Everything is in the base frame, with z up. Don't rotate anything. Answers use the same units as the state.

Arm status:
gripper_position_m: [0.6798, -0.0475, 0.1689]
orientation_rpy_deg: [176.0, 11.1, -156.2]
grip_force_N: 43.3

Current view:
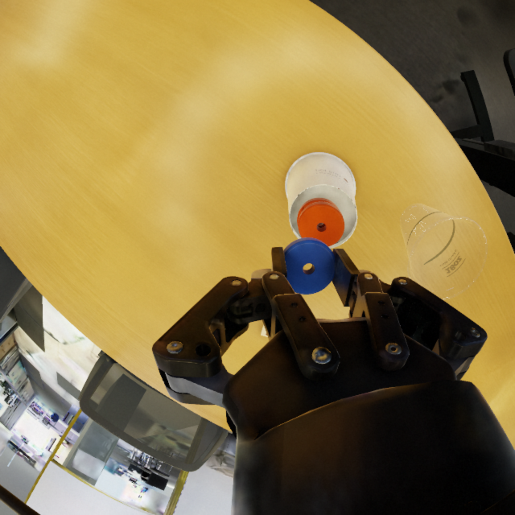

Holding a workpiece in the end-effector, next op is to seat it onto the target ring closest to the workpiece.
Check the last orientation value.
[176.0, 11.1, -156.2]
